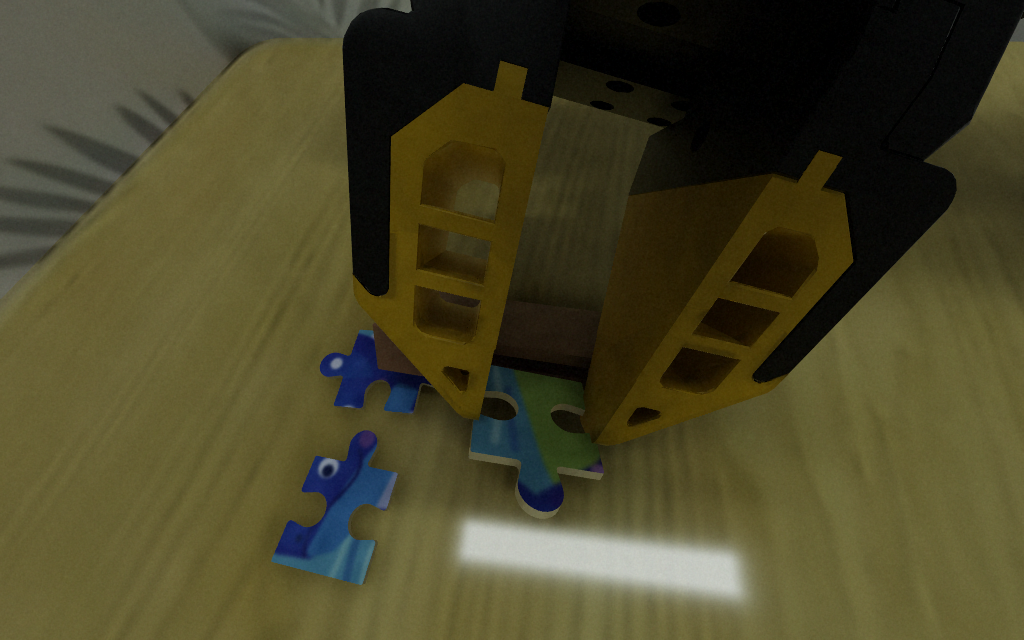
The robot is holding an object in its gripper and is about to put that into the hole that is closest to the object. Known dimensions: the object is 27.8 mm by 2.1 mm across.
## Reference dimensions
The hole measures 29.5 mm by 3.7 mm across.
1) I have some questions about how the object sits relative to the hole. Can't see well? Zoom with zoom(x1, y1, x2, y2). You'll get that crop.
zoom(330, 310, 590, 570)
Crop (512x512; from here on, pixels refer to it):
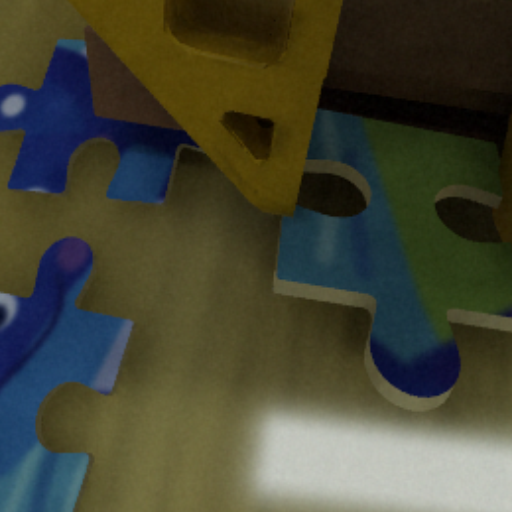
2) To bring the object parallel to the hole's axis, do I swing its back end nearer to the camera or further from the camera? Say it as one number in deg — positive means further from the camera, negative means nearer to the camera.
-1
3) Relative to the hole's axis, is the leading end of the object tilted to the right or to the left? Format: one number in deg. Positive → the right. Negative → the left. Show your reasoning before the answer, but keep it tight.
Leading end at [395, 129]
30 mm back along its center line: [409, 314]
If it were straight, that would be at [348, 296]
The difference has a component of 63.6 px to the right
At about 9.99 px/mm, that's 63.6 / 9.99 = 6.4 mm
Its back end leans asin(6.4 / 30) = 12° that way, so its leading end points to the left
Final answer: -12
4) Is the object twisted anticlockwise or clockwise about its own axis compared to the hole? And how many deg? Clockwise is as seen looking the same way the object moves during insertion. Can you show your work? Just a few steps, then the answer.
Across its leading end, its midline runs from [293, 110] to [493, 148]
Matched to the hole, that would run from [291, 126] to [497, 133]
So it's rolled about 11° clockwise
Final answer: 11° clockwise
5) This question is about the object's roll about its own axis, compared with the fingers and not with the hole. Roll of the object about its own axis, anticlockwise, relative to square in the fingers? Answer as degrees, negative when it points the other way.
0
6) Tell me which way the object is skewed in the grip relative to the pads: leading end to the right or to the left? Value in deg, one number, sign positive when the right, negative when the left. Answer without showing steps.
-2
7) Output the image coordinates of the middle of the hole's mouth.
[403, 110]
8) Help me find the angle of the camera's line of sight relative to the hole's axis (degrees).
34
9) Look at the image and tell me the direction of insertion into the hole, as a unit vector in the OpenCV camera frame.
[0.20, -0.43, 0.88]
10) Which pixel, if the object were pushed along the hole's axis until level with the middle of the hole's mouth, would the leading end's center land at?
[400, 110]
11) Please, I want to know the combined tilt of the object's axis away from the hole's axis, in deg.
12
